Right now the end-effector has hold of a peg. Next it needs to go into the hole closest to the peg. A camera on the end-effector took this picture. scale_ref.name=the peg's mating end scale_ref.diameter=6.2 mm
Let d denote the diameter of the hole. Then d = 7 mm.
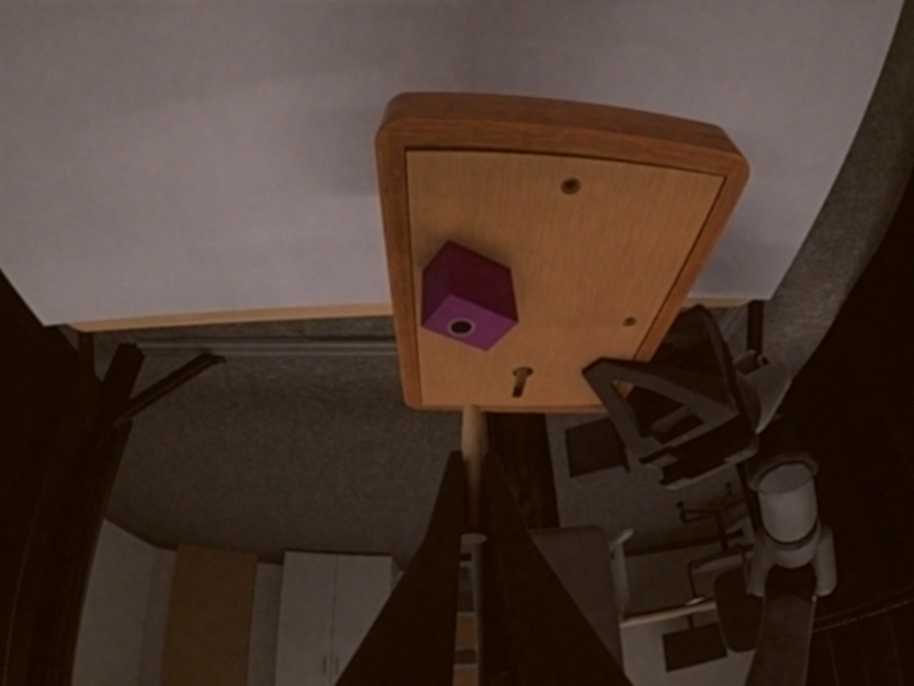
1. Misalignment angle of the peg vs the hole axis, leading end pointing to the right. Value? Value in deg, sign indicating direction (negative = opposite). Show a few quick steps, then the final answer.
Leading end at (472, 408)
30 mm back along its center line: (471, 501)
If it were straight, that would be at (477, 504)
The difference has a component of 5.2 px to the left
At about 3.74 px/mm, that's 5.2 / 3.74 = 1.4 mm
Its tail end leans asin(1.4 / 30) = 3° that way, so its leading end points to the right
Answer: 3
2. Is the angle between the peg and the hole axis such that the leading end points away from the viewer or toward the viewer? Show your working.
If it were straight, the peg would be seen about 60° from end-on
It's seen about 56° from end-on
Its tail end leans 60 - 56 = 4° toward the viewer, so its leading end points away from the viewer
Answer: away
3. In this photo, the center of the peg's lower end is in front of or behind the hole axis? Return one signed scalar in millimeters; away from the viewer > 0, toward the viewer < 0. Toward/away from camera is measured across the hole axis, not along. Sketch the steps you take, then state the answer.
Leading end at (472, 408), hole at (461, 327)
Gap along the axis ≈ 26.8 mm
Pushed straight in, it lands at (468, 338)
Its miss has a component of 11.5 px away from the viewer
Scale that way ≈ 1.92 px/mm
Offset = 11.5 / 1.92 = 6.0 mm
Answer: 6.0
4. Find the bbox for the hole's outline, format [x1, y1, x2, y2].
[450, 320, 472, 334]
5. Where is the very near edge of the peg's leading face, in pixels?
(471, 404)
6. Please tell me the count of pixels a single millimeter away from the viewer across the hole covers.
2.0
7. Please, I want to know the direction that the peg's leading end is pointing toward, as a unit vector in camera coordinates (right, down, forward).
[0.02, -0.74, 0.67]
